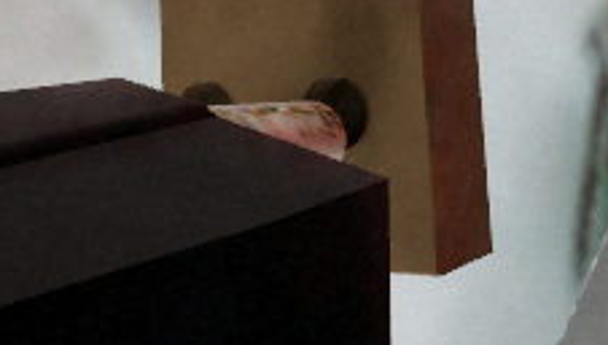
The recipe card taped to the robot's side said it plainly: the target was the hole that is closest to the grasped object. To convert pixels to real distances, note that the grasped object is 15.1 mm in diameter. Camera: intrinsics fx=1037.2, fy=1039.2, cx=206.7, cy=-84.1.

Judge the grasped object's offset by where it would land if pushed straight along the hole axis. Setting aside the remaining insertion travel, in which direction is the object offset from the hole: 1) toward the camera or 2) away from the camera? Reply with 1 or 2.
1
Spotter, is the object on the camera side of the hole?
Yes
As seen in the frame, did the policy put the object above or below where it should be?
Below
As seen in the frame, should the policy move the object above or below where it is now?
Above
